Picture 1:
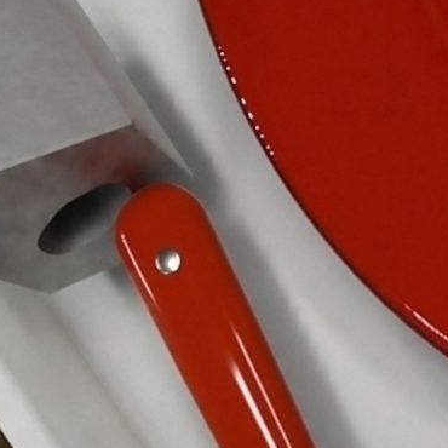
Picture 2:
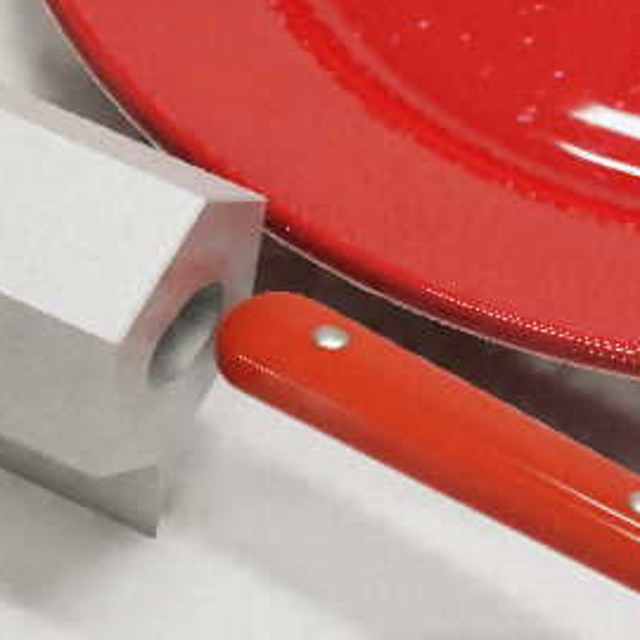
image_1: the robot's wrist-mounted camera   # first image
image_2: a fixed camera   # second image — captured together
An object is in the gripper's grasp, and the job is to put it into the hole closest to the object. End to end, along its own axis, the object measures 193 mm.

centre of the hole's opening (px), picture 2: [186, 335]
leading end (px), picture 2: [225, 318]
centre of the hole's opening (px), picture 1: [85, 220]
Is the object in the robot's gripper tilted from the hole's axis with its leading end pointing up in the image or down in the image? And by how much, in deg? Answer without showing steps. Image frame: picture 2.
up, 3 degrees
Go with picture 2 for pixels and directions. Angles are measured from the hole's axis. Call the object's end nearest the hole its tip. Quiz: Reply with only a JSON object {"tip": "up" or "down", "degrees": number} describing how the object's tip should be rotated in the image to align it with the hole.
{"tip": "down", "degrees": 3}
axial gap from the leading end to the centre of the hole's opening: 0 mm
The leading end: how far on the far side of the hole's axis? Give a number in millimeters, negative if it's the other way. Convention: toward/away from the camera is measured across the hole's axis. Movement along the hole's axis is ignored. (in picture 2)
11
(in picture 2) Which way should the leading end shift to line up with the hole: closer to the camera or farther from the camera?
closer
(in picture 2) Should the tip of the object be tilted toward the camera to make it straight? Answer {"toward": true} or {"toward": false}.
{"toward": true}
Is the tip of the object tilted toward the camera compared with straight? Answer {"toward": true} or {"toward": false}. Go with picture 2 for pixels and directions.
{"toward": false}
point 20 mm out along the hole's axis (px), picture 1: [143, 308]
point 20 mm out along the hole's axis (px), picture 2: [315, 394]
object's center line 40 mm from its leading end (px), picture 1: [233, 378]
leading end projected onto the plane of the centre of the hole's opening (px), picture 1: [142, 190]
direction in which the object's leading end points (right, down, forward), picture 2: [-0.85, -0.40, 0.35]
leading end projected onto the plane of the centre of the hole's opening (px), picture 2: [223, 317]
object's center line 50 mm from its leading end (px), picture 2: [528, 476]
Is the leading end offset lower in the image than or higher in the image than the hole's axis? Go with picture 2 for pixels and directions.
higher
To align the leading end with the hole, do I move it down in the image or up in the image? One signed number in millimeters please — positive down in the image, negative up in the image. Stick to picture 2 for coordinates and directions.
4
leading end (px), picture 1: [143, 192]
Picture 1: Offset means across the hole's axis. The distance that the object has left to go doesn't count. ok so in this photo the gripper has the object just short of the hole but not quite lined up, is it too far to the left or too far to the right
too far to the right
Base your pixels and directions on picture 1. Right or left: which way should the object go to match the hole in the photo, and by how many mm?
Left, 12 mm
